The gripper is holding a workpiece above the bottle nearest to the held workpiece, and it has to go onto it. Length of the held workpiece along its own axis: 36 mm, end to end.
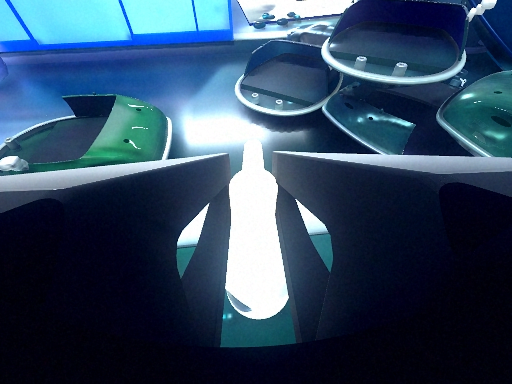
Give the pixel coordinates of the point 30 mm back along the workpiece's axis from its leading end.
(250, 158)
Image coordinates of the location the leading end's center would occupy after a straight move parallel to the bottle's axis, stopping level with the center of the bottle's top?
(254, 246)
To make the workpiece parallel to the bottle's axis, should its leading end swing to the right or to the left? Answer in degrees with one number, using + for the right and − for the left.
-1
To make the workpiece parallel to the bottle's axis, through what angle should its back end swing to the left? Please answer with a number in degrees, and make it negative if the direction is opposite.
-1
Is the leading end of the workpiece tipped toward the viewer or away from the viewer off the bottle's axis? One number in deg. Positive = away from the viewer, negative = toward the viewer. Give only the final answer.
-1
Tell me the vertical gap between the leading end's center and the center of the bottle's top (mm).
26 mm
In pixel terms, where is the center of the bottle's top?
(260, 238)
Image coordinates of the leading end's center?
(253, 216)
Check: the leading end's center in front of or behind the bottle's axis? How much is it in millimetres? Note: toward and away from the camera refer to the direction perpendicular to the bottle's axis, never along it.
in front, 4 mm
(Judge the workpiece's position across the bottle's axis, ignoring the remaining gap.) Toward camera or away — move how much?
4 mm away from the camera.
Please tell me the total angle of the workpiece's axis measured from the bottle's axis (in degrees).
1°
